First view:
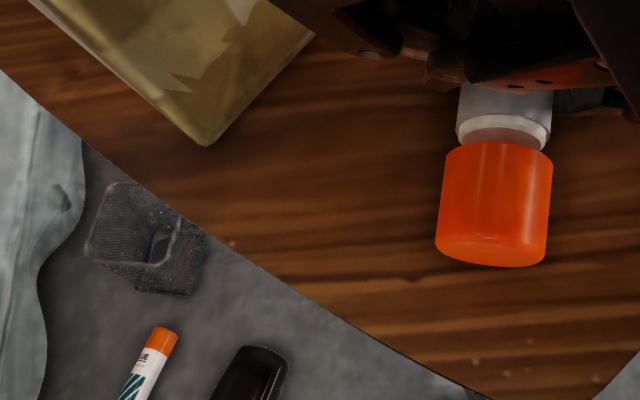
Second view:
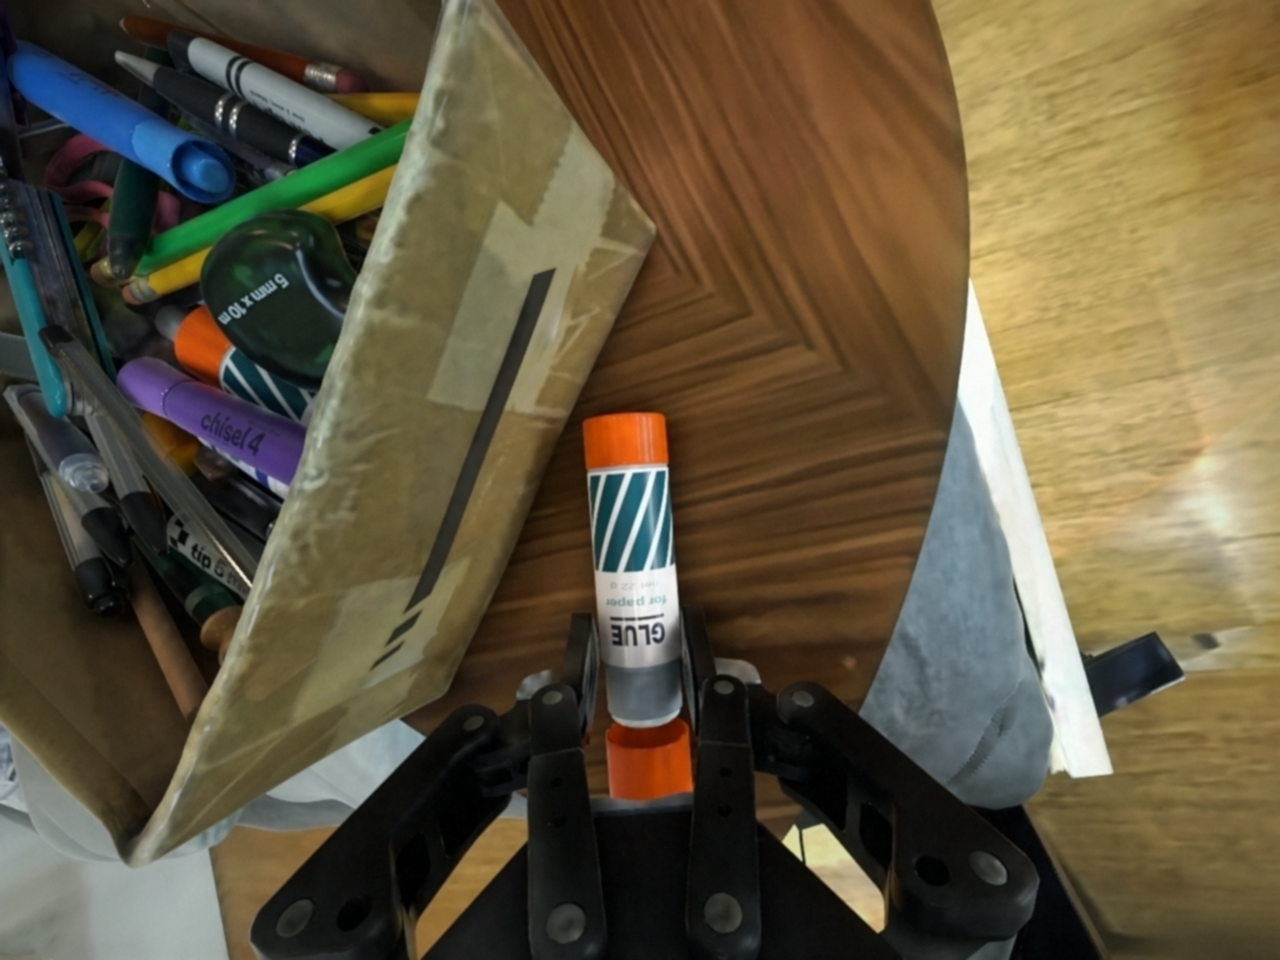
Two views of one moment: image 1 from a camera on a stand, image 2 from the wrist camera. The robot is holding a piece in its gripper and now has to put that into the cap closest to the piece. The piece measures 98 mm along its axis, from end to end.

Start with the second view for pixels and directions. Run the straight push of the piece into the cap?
Yes. It's lined up and straight, so guide it straight in.

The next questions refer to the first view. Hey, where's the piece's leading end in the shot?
(500,144)

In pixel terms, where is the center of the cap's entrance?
(498,162)

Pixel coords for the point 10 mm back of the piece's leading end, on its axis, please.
(503,111)

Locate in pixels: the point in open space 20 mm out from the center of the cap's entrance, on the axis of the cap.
(505,94)

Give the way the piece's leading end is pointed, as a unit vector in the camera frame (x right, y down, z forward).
[-0.18, 0.94, -0.29]

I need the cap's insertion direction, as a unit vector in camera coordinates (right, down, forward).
[-0.18, 0.94, -0.28]

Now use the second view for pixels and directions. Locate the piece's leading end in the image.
(645,714)

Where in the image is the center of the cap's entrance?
(646,730)

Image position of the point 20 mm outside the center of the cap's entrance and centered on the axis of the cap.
(642,669)

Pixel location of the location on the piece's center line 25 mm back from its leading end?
(640,638)

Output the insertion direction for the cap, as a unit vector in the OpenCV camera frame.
[0.08, 1.00, 0.00]

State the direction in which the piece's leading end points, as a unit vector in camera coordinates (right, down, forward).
[0.08, 1.00, -0.01]

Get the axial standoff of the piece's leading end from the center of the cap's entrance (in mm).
5

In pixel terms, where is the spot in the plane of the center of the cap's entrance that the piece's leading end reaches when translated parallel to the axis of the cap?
(647,730)

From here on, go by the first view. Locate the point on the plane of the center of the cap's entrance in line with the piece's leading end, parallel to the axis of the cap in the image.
(498,162)

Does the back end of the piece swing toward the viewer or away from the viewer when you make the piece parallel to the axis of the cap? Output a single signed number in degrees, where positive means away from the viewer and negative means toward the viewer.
-0.6
